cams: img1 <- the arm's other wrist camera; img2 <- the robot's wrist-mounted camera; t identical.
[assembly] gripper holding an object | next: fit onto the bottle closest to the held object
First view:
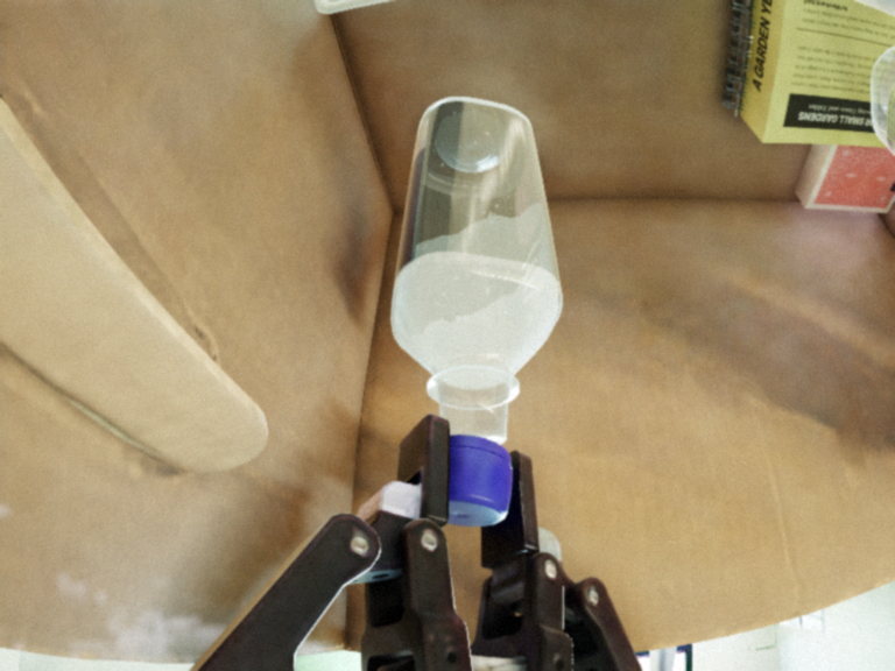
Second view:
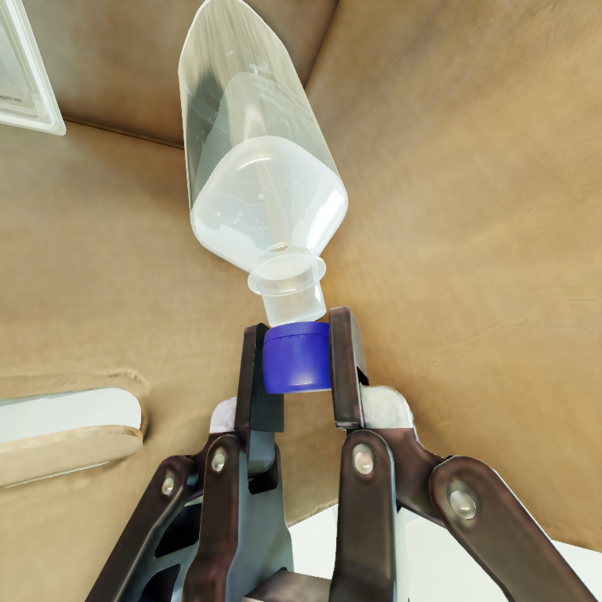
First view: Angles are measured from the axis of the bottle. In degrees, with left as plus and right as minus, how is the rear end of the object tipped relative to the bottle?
+6°

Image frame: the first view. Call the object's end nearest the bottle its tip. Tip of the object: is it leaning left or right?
Right.

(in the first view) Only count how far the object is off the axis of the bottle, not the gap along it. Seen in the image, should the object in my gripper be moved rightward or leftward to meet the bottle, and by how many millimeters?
Rightward, 1.3 mm

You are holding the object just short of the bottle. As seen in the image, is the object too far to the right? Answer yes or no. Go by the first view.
No

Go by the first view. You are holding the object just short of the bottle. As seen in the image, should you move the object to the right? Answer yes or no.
Yes

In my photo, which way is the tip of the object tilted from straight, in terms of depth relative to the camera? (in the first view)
Away from the camera

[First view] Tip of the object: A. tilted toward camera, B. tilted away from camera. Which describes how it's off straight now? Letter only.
B

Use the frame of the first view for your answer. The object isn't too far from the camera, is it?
Yes, it is.

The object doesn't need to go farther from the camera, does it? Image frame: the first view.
No, it doesn't.
